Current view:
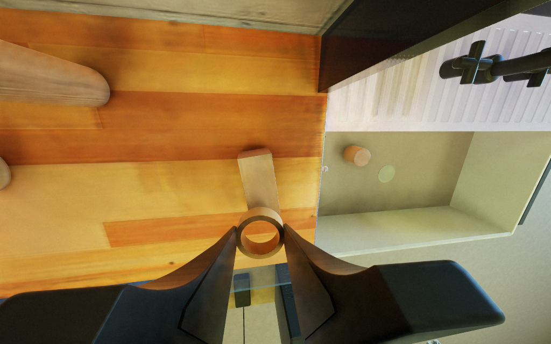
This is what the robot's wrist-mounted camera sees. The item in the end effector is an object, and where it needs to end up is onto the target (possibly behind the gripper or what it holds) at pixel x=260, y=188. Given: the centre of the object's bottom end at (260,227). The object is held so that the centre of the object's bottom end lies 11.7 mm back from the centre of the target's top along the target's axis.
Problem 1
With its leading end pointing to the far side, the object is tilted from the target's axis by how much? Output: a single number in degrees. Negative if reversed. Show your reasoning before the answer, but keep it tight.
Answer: Leading end at (260,227)
10 mm back along its center line: (260,234)
If it were straight, that would be at (261,234)
The difference has a component of 0.8 px to the near side
At about 1.02 px/mm, that's 0.8 / 1.02 = 0.8 mm
Its rear end leans asin(0.8 / 10) = 5° that way, so its leading end points to the far side
Final answer: 5
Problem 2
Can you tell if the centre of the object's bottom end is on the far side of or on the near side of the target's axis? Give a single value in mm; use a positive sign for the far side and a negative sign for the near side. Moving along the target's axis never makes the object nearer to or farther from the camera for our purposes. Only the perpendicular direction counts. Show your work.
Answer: Leading end at (260,227), target at (260,188)
Gap along the axis ≈ 11.7 mm
Pushed straight on, it lands at (259,220)
Its miss has a component of 30.8 px to the far side
Scale that way ≈ 0.98 px/mm
Offset = 30.8 / 0.98 = 31.4 mm
Final answer: 31.4
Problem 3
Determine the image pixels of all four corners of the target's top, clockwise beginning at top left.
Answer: (236,158), (271,152), (280,214), (250,220)
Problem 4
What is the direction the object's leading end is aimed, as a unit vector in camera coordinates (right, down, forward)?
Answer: [-0.07, -0.24, 0.97]
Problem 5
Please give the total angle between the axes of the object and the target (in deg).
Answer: 6 deg
